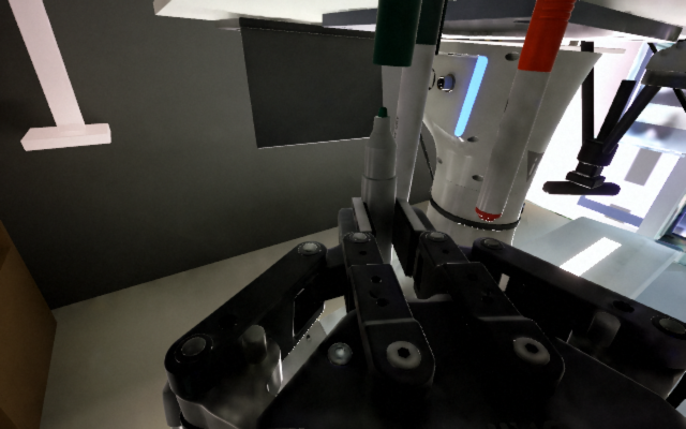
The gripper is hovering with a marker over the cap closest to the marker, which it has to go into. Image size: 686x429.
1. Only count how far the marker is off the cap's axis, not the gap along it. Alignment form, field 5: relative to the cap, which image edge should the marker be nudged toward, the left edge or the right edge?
Right edge
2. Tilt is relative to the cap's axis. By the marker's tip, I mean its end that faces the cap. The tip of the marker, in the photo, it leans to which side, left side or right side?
left
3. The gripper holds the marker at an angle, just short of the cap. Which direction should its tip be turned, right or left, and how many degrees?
Right, 3 degrees
